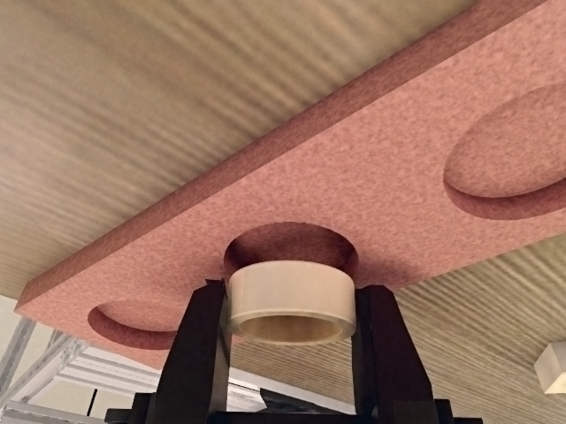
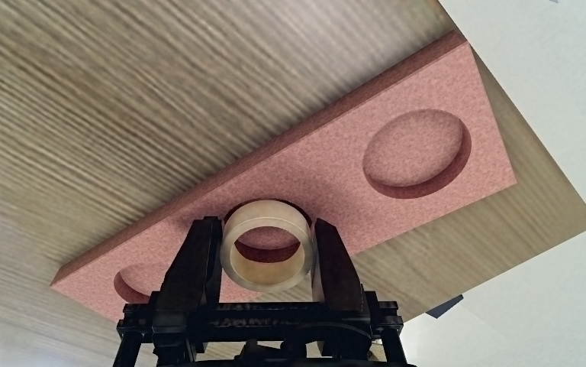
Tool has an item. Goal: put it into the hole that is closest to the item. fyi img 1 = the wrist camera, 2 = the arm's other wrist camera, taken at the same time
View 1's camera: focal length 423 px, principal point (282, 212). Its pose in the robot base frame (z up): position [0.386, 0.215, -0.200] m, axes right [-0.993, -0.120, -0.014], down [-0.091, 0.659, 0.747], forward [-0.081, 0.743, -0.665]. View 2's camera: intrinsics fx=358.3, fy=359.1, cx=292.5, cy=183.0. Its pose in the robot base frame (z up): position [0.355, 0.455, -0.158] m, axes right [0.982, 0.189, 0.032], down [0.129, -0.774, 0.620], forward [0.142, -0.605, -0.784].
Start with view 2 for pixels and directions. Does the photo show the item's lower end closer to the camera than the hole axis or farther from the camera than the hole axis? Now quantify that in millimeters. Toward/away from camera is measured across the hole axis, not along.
Closer, 3 mm
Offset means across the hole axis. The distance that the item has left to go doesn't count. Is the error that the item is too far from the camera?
No
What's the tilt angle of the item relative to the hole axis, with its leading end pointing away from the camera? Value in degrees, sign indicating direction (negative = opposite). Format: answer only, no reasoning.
11.5
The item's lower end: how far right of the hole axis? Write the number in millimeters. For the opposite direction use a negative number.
0
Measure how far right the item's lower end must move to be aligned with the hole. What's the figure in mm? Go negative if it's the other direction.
0
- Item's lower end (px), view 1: (291, 284)
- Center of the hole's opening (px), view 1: (291, 265)
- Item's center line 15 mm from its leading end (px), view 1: (290, 330)
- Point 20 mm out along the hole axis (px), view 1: (291, 321)
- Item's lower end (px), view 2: (267, 237)
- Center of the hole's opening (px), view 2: (267, 232)
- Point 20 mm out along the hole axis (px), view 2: (266, 266)
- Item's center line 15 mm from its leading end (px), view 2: (267, 257)
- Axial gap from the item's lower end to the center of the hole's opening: 5 mm
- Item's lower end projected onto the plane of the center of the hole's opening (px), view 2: (267, 228)
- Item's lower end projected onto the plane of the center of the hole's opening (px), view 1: (291, 270)
